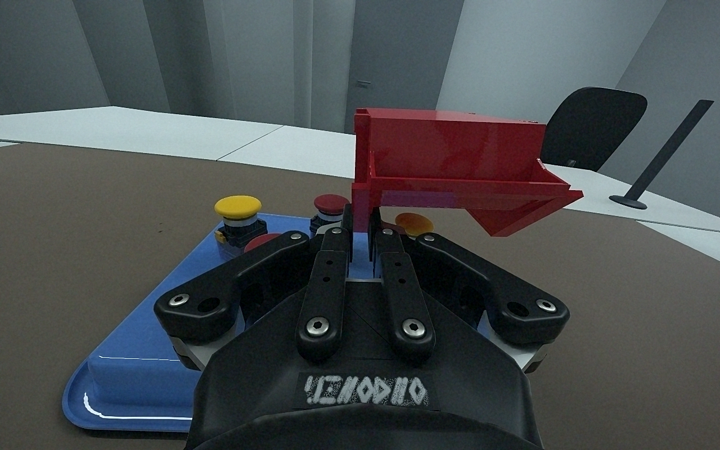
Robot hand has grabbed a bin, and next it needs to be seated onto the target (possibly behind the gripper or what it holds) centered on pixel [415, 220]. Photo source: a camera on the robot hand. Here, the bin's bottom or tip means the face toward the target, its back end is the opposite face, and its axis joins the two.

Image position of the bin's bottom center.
[411, 197]
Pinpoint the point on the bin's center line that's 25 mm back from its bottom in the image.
[414, 172]
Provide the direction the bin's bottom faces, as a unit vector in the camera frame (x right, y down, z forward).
[-0.04, 0.88, 0.48]
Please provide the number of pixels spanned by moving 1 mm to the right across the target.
1.0
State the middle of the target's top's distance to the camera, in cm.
24.5 cm
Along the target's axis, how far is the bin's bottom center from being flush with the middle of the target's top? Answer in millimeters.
23 mm
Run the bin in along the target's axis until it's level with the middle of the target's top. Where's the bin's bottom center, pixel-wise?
[405, 217]
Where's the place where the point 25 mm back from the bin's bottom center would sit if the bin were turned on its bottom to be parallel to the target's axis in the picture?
[417, 173]
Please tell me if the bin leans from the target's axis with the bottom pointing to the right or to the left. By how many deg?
6° right
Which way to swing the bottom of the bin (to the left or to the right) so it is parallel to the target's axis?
Left
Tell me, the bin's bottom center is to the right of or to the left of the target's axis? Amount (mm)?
10 mm left
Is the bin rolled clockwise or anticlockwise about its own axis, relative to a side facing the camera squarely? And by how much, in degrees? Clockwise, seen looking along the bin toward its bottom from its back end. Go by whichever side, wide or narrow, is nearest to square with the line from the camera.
14° anticlockwise
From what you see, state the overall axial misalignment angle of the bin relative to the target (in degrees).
6
